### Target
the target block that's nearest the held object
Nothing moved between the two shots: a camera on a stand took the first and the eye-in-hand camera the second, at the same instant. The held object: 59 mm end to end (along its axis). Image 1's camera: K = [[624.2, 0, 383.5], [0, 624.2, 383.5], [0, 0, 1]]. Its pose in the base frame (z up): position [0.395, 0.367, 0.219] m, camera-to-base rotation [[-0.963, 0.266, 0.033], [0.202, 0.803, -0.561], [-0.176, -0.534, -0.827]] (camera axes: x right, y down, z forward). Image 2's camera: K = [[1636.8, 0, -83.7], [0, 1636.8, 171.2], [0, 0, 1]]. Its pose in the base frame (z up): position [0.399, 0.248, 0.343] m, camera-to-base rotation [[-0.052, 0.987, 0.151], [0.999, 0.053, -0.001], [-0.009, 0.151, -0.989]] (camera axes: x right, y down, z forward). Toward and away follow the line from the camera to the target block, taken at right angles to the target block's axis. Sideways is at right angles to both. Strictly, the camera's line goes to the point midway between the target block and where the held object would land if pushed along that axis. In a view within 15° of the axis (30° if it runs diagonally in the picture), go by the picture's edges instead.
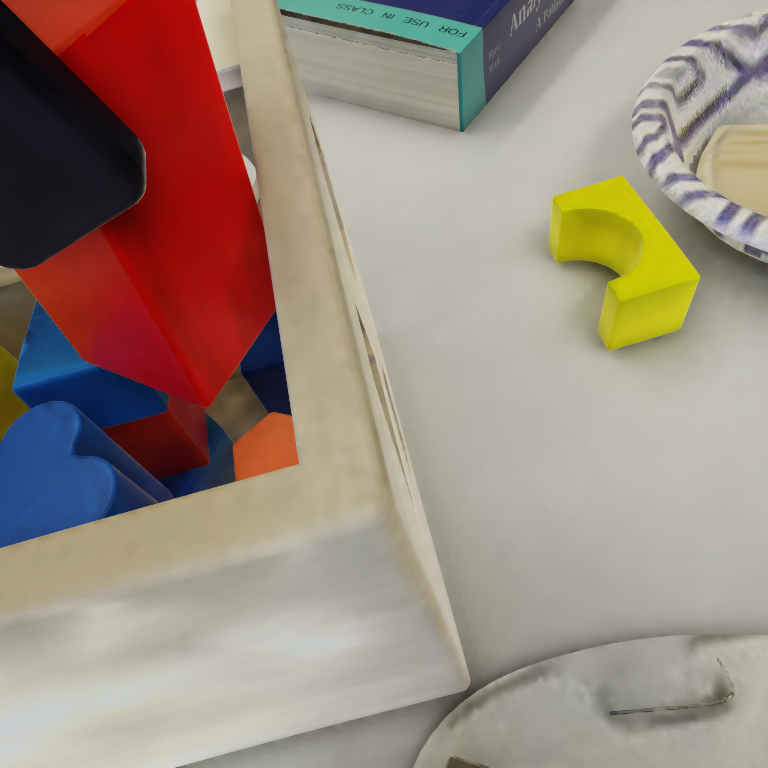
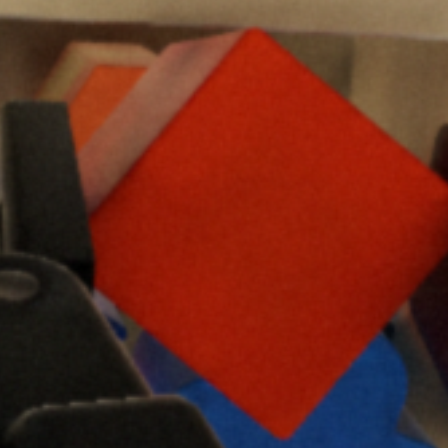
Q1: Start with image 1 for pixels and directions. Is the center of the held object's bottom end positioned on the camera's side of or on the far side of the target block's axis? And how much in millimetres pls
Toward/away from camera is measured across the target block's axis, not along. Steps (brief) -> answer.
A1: Leading end at x=188, y=328, target block at x=277, y=453
Gap along the axis ≈ 54.3 mm
Pushed straight on, it lands at x=277, y=453
Its miss has a component of 0.6 px away from the camera
Scale that way ≈ 3.18 px/mm
Offset = 0.6 / 3.18 = 0.2 mm
Answer: 0.2 mm to the far side
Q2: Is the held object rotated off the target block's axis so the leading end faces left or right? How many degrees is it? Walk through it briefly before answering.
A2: Leading end at x=188, y=328
50 mm back along its center line: x=54, y=75
If it were straight, that would be at x=15, y=86
The difference has a component of 38.7 px right
At about 8.12 px/mm, that's 38.7 / 8.12 = 4.8 mm
Its rear end leans asin(4.8 / 50) = 6° that way, so its leading end points left
Answer: 6° left
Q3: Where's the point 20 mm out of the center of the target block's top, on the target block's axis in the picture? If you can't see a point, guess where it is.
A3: x=250, y=416
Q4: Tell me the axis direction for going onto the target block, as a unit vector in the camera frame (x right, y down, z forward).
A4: [0.18, 0.53, 0.83]
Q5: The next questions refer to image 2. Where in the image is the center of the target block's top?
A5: x=135, y=140
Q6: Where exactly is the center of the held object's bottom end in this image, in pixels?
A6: x=184, y=194
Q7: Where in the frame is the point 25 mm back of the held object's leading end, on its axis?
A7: x=217, y=208
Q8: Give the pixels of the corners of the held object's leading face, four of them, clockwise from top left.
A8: x=172, y=37, x=342, y=178, x=196, y=351, x=27, y=211
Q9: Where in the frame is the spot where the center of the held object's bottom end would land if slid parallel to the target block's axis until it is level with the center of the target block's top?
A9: x=133, y=140
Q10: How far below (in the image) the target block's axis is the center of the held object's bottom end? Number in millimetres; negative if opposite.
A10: -0.1
